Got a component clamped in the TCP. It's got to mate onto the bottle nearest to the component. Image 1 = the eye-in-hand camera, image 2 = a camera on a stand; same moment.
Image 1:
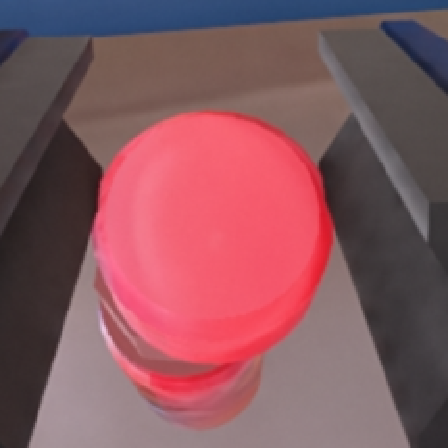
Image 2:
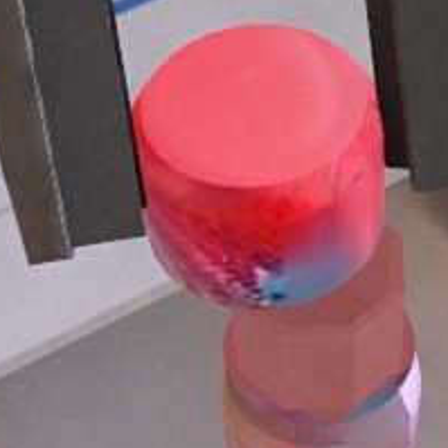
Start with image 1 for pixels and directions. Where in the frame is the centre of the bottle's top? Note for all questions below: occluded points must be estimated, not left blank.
[174, 264]
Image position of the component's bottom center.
[214, 258]
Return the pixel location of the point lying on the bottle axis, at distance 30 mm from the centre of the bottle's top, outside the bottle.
[158, 195]
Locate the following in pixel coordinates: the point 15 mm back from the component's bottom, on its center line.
[213, 225]
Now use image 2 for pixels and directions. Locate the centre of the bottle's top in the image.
[316, 264]
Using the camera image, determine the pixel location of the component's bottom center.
[265, 216]
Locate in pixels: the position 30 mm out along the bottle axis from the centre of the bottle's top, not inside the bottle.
[311, 93]
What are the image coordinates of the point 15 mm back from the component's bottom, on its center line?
[256, 130]
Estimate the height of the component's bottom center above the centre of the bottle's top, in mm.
8.8 mm
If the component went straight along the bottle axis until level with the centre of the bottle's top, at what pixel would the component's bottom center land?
[268, 260]
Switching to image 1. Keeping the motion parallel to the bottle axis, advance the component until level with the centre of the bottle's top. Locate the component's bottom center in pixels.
[215, 274]
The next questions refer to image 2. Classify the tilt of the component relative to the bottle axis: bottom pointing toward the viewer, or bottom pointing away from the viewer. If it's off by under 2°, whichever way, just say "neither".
neither
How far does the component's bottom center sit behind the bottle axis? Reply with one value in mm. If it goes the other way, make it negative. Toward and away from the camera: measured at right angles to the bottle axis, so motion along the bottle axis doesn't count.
+1.0
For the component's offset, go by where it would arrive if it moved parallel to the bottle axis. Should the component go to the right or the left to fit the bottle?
It should go to the right.
